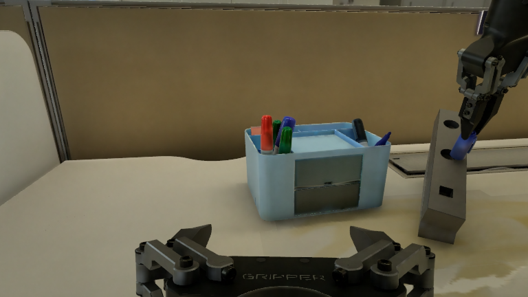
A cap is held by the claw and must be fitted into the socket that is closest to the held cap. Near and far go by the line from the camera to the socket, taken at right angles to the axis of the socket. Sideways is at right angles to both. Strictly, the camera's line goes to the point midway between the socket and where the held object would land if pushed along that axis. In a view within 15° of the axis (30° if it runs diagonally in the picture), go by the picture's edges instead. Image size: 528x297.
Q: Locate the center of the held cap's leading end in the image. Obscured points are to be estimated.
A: (457,155)
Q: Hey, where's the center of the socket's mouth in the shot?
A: (448,154)
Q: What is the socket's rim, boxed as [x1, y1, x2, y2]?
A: [440, 148, 457, 159]
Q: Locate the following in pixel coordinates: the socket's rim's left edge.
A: (440,151)
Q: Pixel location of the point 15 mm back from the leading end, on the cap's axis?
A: (461,147)
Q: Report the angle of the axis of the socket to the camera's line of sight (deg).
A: 51
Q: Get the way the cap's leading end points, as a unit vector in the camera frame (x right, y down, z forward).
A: [0.05, 0.73, 0.68]
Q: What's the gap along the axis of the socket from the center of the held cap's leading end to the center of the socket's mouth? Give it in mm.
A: 2.5 mm
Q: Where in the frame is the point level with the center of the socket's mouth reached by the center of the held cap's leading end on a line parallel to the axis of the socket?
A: (456,157)
